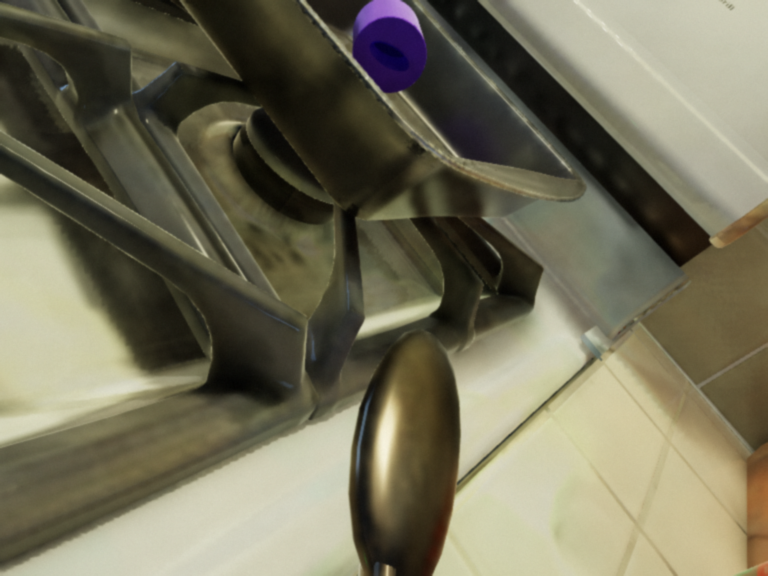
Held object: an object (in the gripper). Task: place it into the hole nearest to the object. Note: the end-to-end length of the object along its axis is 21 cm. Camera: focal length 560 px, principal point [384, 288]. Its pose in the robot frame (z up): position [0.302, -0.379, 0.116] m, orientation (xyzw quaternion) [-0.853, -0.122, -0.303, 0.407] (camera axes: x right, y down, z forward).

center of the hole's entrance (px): [389, 56]
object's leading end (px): [428, 332]
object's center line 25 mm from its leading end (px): [412, 420]
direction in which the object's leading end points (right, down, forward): [0.19, -0.63, 0.76]
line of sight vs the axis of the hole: 17.5°
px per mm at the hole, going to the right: 2.0
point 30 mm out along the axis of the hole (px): [392, 77]
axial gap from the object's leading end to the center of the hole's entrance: 198.4 mm
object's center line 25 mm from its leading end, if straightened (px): [441, 422]
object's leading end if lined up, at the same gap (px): [429, 333]
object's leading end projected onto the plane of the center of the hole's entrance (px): [389, 56]

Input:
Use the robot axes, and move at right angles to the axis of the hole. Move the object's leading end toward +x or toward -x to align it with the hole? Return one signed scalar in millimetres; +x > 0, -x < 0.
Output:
0.4

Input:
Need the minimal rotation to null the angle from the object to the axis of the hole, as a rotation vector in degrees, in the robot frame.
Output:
[-8, 0, 10]

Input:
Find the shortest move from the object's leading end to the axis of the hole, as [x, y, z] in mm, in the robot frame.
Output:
[0.4, 0.0, 0.1]

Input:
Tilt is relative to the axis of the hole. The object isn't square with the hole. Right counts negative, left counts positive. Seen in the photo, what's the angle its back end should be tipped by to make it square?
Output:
-12.9°

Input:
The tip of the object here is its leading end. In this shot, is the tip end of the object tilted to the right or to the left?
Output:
It's tilted to the right.

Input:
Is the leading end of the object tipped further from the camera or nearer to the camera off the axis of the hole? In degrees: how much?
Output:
2.1° further

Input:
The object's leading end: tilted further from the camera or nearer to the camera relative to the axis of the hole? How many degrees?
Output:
2.1° further
